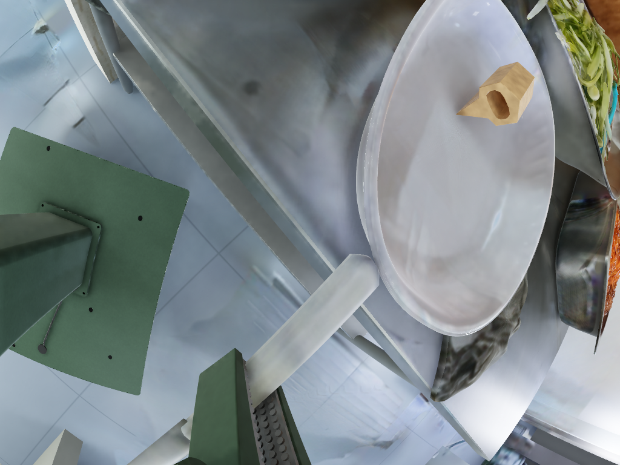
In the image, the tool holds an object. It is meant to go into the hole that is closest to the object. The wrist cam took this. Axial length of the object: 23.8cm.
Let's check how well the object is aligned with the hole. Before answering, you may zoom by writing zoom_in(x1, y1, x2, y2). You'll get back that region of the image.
zoom_in(210, 60, 570, 420)
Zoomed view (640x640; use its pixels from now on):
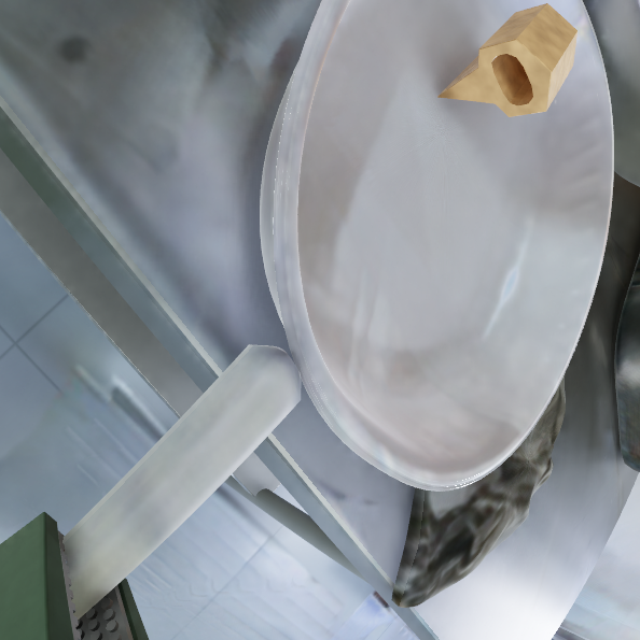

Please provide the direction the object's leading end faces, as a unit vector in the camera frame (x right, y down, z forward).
[0.70, -0.66, 0.28]

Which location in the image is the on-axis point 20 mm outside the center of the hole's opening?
(499, 97)

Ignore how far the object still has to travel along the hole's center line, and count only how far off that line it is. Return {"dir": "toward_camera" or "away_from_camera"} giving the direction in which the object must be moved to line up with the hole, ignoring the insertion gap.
{"dir": "toward_camera"}

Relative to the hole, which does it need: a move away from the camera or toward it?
toward

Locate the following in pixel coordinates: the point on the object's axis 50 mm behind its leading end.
(157, 494)

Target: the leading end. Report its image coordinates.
(286, 360)

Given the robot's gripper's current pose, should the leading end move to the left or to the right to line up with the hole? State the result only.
left

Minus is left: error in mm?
3.5 mm

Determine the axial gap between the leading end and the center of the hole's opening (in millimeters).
173.9 mm

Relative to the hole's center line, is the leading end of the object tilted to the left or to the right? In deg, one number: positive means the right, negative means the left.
-1

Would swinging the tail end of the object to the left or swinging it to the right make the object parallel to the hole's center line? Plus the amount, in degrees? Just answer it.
left, 1°

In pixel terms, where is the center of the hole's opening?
(512, 80)

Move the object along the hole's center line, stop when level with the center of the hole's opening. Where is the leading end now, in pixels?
(516, 87)
